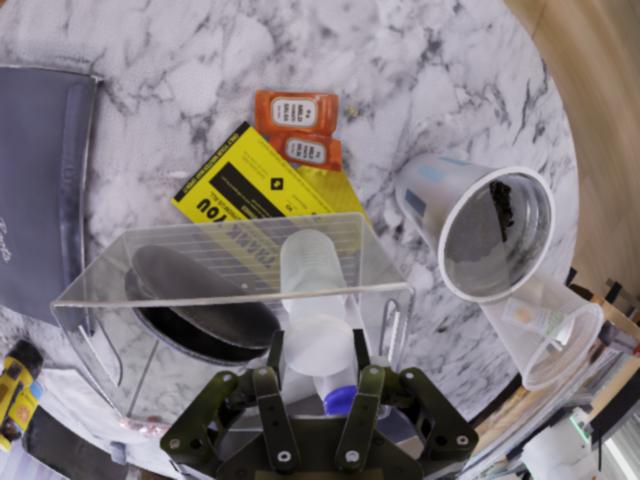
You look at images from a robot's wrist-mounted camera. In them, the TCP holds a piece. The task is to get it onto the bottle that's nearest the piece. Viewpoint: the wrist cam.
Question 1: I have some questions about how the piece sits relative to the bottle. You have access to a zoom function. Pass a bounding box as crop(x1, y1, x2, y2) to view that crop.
crop(250, 280, 360, 390)
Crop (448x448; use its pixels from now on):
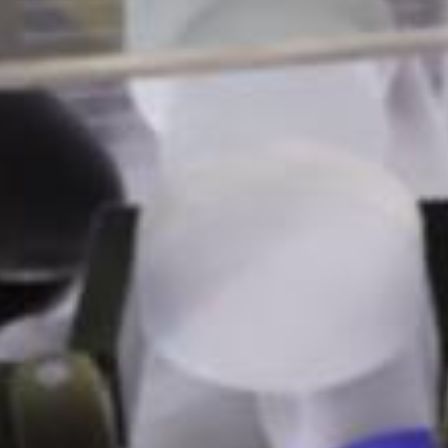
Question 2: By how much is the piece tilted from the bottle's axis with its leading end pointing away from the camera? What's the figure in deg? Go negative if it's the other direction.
1
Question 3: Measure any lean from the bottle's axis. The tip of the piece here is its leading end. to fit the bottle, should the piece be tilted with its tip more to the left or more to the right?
left
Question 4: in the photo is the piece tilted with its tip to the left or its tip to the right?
right
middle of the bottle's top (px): [275, 149]
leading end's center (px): [279, 250]
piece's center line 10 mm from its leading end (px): [281, 294]
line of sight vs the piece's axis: 44°
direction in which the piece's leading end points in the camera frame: [-0.02, -0.42, 0.91]
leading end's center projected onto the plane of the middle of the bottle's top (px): [264, 150]
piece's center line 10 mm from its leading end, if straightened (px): [286, 294]
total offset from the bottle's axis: 1.9 mm
